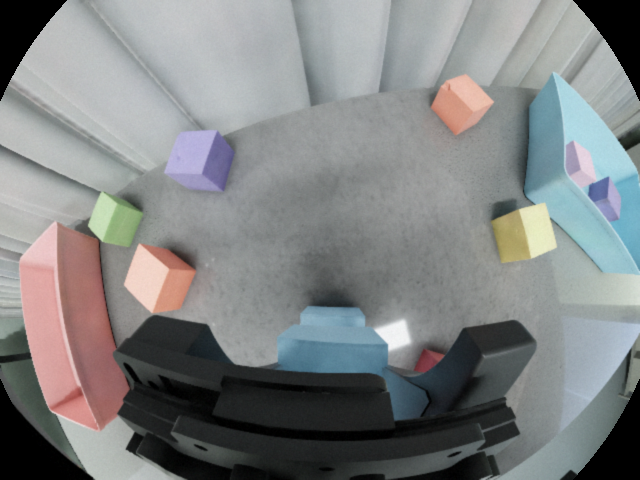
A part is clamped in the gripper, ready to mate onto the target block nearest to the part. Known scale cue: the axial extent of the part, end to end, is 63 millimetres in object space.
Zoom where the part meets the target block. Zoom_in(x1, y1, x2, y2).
zoom_in(280, 280, 400, 400)
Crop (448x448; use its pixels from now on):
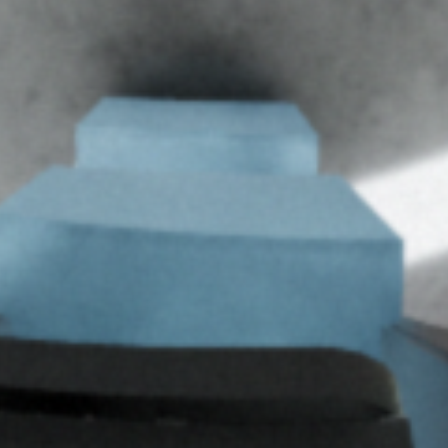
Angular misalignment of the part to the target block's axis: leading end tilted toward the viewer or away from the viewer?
Away
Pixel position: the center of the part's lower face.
[191, 305]
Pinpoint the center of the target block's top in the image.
[193, 255]
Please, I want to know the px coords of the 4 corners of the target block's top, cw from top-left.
[75, 124], [320, 130], [306, 372], [71, 364]
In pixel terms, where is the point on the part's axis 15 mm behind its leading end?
[190, 326]
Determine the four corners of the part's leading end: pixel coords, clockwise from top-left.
[51, 165], [341, 171], [327, 429], [46, 421]
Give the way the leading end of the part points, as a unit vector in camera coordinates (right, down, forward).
[0.06, 0.22, 0.97]
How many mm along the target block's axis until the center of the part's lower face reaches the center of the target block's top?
Can't tell exactly at this size: probably 22 to 46 mm. A closer look would settle it.
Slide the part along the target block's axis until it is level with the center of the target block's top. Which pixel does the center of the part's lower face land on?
[193, 258]
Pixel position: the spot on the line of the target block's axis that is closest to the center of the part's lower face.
[191, 301]
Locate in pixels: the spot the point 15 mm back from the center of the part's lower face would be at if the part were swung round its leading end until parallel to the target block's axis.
[190, 331]
